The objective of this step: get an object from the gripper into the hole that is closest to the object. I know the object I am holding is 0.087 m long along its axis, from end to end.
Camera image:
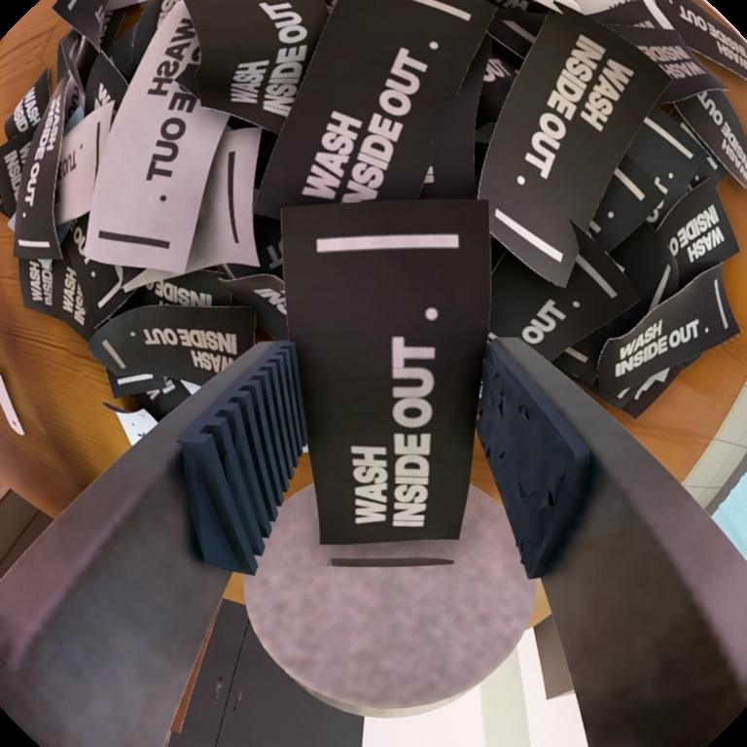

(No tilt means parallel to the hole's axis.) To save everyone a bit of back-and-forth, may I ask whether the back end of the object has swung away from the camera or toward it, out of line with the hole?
Away
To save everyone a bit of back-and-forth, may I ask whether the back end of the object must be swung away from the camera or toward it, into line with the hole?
Toward
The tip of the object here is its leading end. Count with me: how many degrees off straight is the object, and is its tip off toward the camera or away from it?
6.6 degrees, toward the camera.
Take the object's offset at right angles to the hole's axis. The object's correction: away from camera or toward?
Away from the camera.
